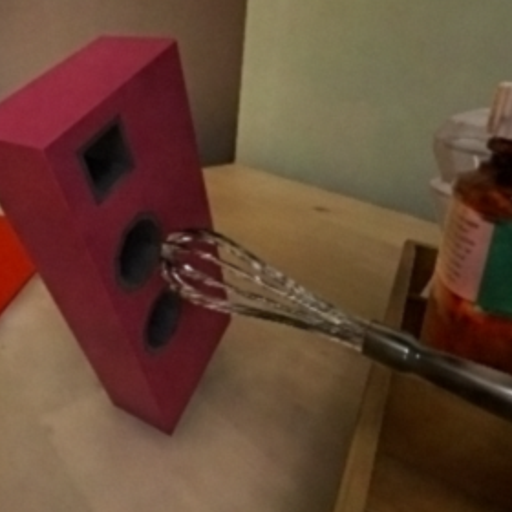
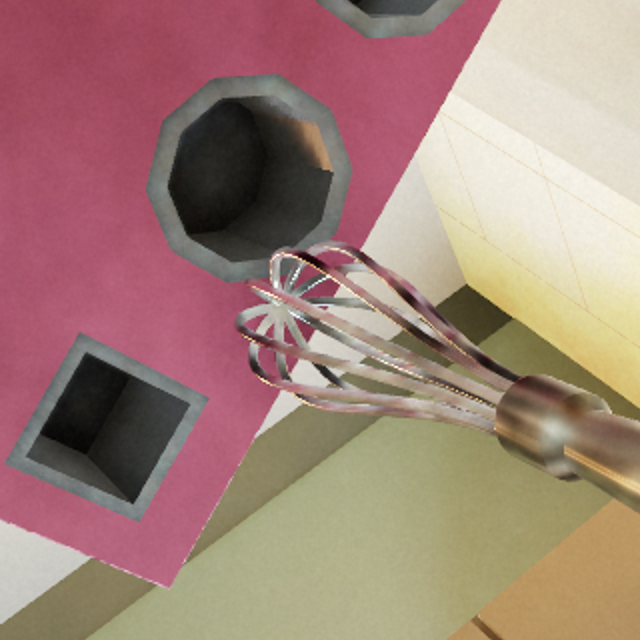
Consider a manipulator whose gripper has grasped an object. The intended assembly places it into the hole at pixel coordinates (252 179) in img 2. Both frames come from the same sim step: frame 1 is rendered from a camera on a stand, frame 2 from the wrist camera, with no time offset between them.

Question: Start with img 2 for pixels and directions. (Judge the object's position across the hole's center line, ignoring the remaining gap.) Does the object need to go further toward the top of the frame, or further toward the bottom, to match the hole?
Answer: Further toward the top
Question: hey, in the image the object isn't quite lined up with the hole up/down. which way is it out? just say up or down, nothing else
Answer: down
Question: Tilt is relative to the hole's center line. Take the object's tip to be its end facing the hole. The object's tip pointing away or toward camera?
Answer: toward
